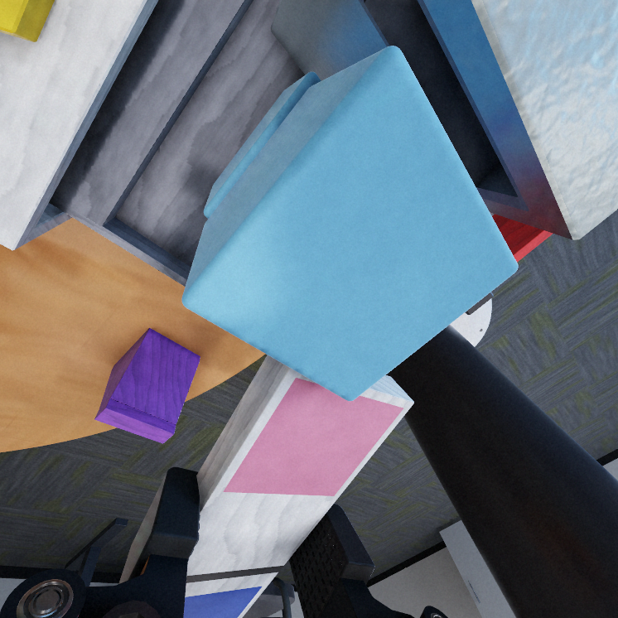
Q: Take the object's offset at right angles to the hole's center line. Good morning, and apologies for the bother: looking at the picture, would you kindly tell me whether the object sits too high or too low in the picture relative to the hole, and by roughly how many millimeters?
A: Too low, by 20 mm

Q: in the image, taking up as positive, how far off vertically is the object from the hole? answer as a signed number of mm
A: -20 mm

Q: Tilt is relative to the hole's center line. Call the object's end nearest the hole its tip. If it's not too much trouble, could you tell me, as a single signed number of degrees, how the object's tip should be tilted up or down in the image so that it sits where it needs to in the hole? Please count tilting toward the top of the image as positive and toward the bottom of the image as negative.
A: -13°

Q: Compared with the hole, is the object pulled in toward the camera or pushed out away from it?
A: Pushed out
